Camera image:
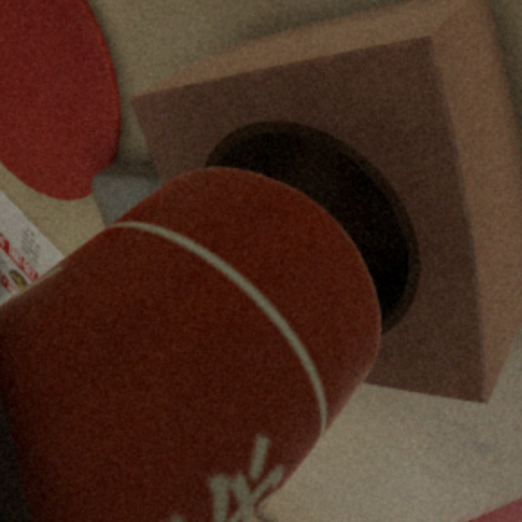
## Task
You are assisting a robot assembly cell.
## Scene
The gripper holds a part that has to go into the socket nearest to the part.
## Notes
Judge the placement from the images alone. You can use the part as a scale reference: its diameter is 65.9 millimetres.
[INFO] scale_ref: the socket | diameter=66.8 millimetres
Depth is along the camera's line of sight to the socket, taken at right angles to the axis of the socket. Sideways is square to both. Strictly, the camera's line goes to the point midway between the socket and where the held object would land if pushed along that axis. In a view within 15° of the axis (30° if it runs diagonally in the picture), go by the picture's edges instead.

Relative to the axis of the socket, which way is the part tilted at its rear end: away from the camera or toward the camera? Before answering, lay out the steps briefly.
If it were straight, the part would be seen about 49° from end-on
It's seen about 53° from end-on
Its rear end leans 53 - 49 = 4° away from the camera, so its leading end points toward the camera
Answer: away
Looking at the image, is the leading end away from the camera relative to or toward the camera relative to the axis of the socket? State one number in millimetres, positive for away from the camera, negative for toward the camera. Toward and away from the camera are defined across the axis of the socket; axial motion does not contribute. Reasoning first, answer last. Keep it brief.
Leading end at [279, 265], socket at [300, 241]
Gap along the axis ≈ 22.6 mm
Pushed straight in, it lands at [323, 220]
Its miss has a component of 31.4 px toward the camera
Scale that way ≈ 2.58 px/mm
Offset = 31.4 / 2.58 = 12.2 mm
Answer: -12.2
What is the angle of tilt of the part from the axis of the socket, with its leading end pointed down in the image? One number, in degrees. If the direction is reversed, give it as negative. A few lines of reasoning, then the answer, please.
Leading end at [279, 265]
50 mm back along its center line: [137, 405]
If it were straight, that would be at [138, 399]
The difference has a component of 4.2 px down in the image
At about 4.92 px/mm, that's 4.2 / 4.92 = 0.9 mm
Its rear end leans asin(0.9 / 50) = 1° that way, so its leading end points up in the image
Answer: -1
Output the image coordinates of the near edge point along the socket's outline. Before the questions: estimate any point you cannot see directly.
[364, 171]
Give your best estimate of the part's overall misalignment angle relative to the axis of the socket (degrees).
4°
